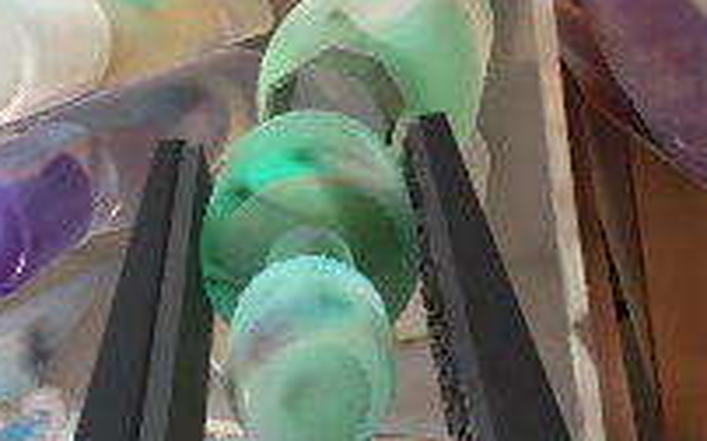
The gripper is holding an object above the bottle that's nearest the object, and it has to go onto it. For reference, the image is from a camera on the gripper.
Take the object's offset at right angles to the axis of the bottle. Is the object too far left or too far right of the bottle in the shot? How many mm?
Right, 1.4 mm
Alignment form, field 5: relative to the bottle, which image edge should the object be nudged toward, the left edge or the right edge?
Left edge
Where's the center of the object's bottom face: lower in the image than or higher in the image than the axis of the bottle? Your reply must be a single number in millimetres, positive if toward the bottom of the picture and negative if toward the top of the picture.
8.5
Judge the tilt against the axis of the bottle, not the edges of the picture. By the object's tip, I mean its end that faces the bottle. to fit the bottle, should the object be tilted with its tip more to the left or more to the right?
right
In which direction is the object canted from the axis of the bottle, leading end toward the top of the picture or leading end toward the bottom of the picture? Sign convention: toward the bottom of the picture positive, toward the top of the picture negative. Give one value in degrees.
-6
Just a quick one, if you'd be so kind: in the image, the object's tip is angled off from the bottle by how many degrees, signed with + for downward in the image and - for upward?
-6°
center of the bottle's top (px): [325, 129]
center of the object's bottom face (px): [310, 202]
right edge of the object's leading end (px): [407, 198]
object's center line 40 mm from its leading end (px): [309, 382]
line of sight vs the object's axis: 28°
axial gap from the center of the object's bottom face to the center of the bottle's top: 13.7 mm
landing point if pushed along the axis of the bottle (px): [332, 174]
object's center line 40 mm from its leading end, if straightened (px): [205, 338]
